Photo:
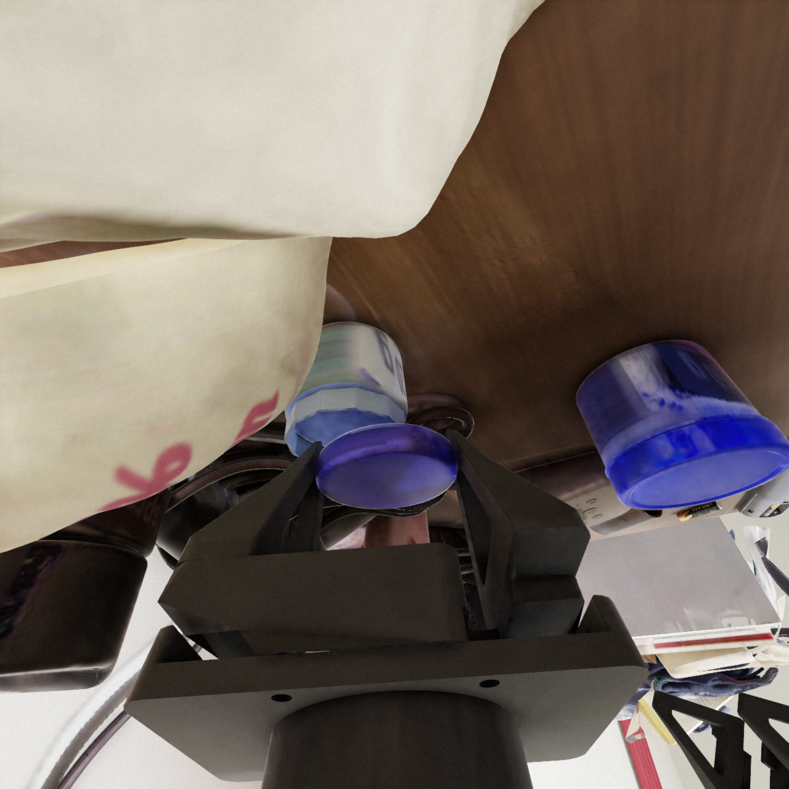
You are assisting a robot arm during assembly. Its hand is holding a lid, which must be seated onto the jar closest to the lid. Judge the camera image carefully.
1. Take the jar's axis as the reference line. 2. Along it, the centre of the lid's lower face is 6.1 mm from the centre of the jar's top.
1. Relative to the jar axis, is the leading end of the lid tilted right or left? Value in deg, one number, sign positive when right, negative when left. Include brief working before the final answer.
Leading end at [387, 456]
10 mm back along its center line: [388, 477]
If it were straight, that would be at [388, 477]
The difference has a component of 0.1 px right
At about 2.34 px/mm, that's 0.1 / 2.34 = 0.0 mm
Its back end leans asin(0.0 / 10) = 0° that way
Answer: 0
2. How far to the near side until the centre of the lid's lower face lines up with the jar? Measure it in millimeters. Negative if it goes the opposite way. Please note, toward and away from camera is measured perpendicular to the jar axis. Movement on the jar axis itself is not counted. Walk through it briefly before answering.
Leading end at [387, 456], jar at [346, 442]
Gap along the axis ≈ 6.1 mm
Pushed straight on, it lands at [386, 444]
Its miss has a component of 3.0 px to the far side
Scale that way ≈ 1.13 px/mm
Offset = 3.0 / 1.13 = 2.7 mm
Answer: 2.7
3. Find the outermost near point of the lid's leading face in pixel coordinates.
[390, 419]
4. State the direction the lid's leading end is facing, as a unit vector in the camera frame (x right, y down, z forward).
[-0.06, -0.78, 0.62]
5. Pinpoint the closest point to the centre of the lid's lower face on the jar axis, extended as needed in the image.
[346, 455]
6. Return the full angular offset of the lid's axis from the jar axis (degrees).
0°
